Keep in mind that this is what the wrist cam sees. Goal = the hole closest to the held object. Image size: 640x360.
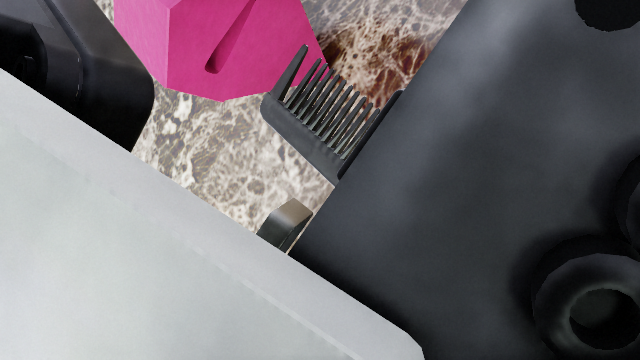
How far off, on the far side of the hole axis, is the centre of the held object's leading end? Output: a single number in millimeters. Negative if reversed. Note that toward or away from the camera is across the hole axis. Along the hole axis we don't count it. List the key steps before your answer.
Leading end at [281, 78], hole at [231, 35]
Gap along the axis ≈ 28.9 mm
Pushed straight in, it lands at [224, 29]
Its miss has a component of 9.7 px towards the camera
Scale that way ≈ 2.16 px/mm
Offset = 9.7 / 2.16 = 4.5 mm
=> -4.5
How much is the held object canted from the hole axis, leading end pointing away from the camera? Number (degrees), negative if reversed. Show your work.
If it were straight, the held object would be seen about 55° from end-on
It's seen about 56° from end-on
Its rear end leans 56 - 55 = 1° away from the camera, so its leading end points towards the camera
=> -1
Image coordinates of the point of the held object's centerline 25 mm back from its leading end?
[337, 127]
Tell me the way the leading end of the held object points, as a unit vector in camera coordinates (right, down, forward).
[-0.66, -0.63, 0.41]
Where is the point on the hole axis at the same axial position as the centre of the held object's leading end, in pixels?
[288, 83]
